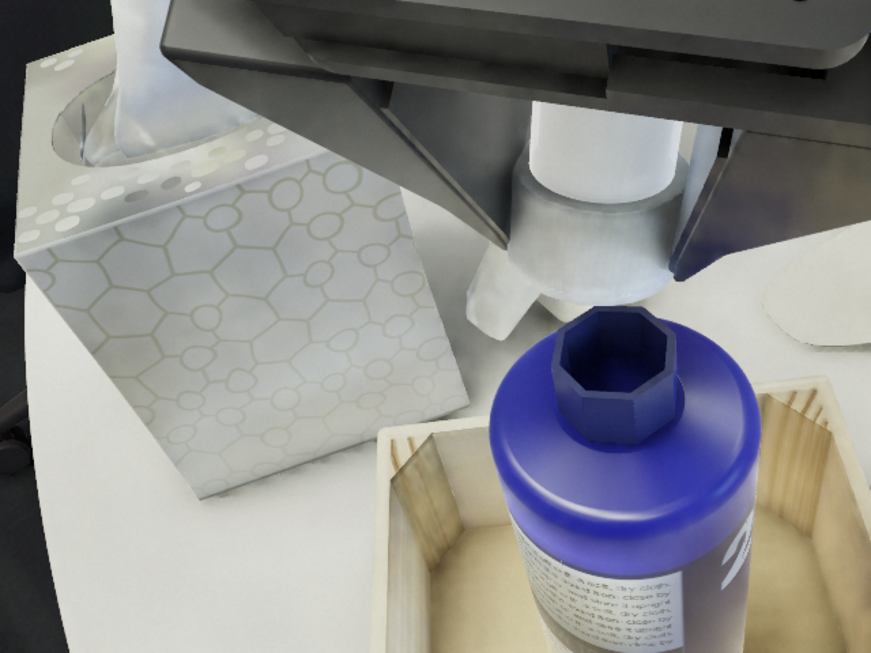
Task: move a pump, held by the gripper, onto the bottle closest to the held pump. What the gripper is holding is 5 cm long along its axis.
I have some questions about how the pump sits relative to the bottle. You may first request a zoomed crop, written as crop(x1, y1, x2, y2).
crop(380, 0, 780, 400)
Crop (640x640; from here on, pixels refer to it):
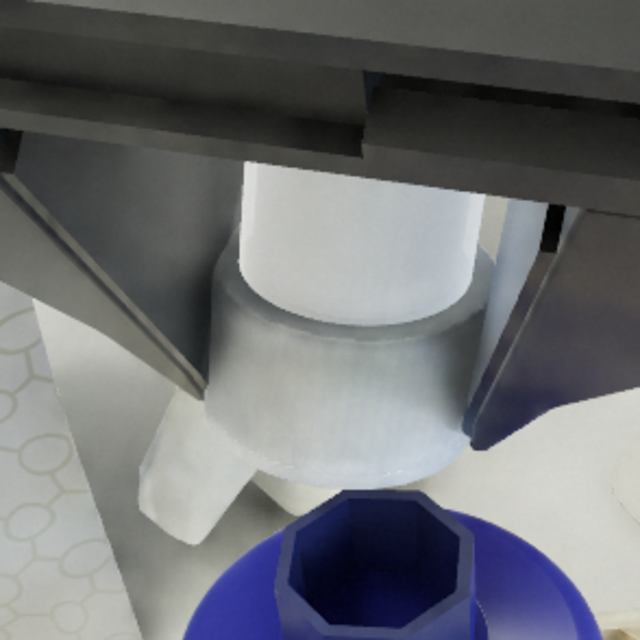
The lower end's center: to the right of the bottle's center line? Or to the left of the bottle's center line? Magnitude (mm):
2 mm left
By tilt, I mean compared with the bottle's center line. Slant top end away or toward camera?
toward
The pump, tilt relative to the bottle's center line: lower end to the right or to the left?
Left
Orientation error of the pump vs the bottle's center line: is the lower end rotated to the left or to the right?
Left
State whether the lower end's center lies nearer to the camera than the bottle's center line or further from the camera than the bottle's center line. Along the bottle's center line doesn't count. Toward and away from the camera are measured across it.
Further
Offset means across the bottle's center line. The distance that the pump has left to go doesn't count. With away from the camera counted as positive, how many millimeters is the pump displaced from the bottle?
7 mm
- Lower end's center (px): [338, 407]
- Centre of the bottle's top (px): [373, 560]
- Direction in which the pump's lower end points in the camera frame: [0.02, 0.77, 0.64]
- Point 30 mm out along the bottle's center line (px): [353, 357]
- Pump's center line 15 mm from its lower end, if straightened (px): [326, 296]
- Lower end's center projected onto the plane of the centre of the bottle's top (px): [350, 516]
